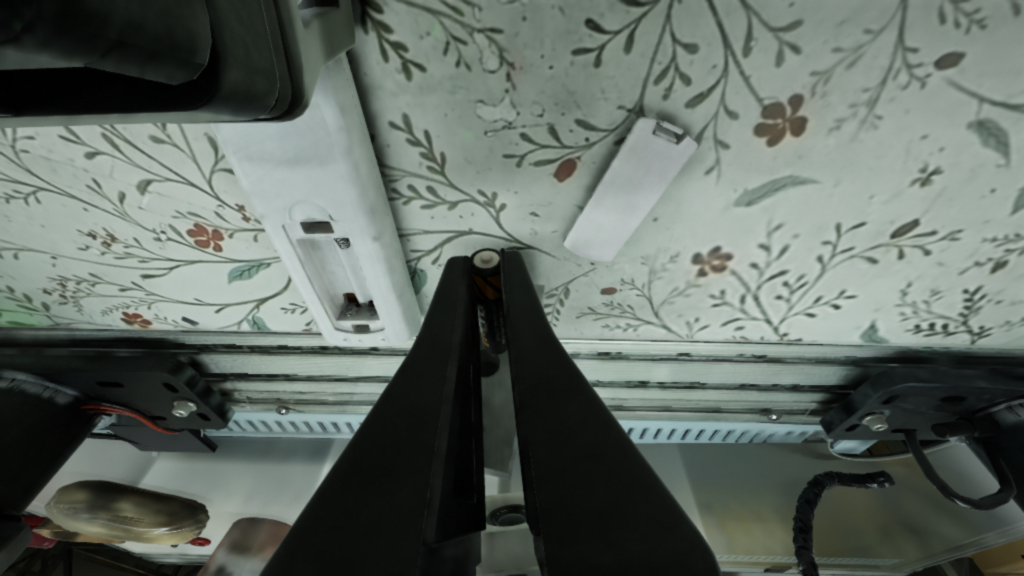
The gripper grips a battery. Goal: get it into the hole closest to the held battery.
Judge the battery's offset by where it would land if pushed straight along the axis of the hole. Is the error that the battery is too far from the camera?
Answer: Yes
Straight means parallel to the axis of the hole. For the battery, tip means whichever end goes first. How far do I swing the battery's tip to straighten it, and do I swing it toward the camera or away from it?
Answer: 8°, away from the camera
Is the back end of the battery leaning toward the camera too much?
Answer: No
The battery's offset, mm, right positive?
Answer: 5.8 mm
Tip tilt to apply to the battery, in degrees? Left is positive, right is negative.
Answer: -2°
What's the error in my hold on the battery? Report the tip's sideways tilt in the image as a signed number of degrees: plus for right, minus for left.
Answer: -2°
